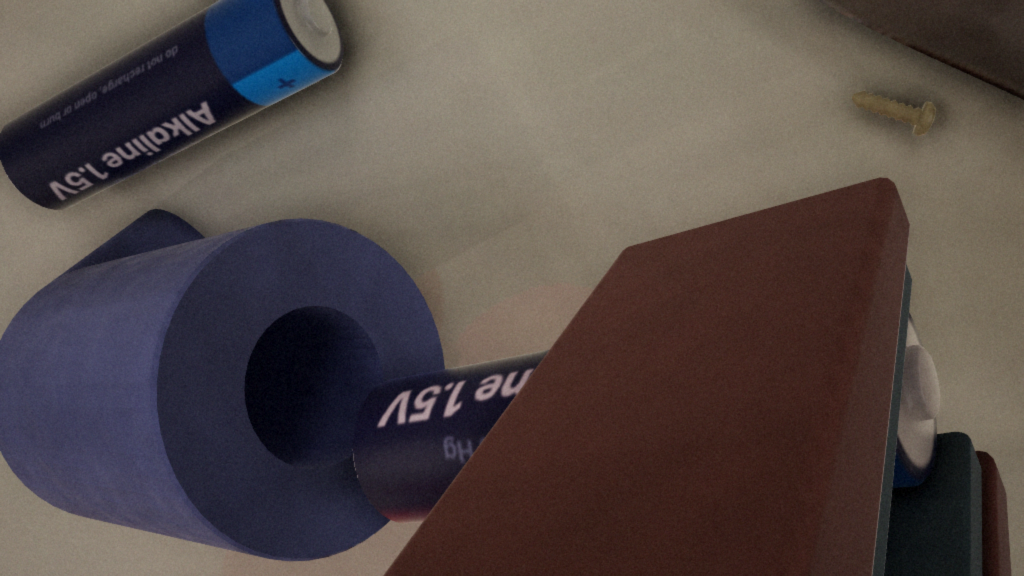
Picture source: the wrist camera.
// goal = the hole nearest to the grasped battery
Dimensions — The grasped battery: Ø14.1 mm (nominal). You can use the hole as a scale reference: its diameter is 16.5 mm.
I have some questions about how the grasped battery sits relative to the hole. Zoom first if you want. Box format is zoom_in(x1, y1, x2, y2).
zoom_in(170, 146, 600, 576)
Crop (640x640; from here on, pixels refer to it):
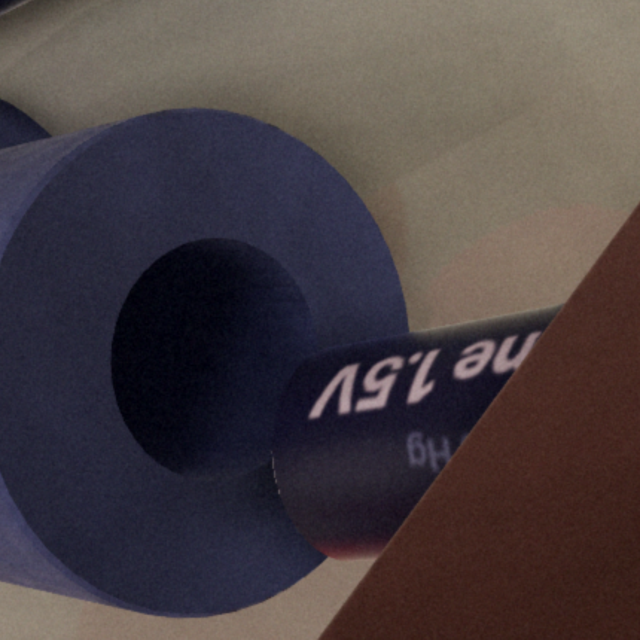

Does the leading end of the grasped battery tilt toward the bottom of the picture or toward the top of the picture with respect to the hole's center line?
Down

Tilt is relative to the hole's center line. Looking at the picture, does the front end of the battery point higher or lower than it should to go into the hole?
lower

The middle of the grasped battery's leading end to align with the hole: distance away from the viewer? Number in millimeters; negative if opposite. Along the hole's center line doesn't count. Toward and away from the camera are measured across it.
-4.8

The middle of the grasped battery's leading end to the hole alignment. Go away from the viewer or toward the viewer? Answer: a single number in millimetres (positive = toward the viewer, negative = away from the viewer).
4.8
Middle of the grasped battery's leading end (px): (343, 453)
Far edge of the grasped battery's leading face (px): (412, 454)
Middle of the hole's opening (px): (220, 358)

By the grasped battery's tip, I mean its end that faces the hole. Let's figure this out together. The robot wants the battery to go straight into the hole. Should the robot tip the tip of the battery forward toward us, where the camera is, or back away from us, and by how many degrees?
Back away from us, 9 degrees.

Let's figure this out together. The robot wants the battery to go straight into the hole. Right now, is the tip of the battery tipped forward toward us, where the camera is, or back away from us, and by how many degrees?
Forward toward us, 9 degrees.
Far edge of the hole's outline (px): (318, 363)
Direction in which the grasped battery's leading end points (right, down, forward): [-0.80, 0.19, 0.57]
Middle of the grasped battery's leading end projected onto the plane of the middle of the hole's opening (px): (274, 448)
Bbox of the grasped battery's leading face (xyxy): [265, 348, 412, 562]

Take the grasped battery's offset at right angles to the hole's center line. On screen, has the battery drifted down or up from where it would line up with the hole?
Down

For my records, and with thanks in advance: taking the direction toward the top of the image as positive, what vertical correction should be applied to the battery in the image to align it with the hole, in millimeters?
+6.1 mm
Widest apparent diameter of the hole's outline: 242 px
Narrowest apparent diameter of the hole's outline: 206 px
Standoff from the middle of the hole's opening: 7.9 mm
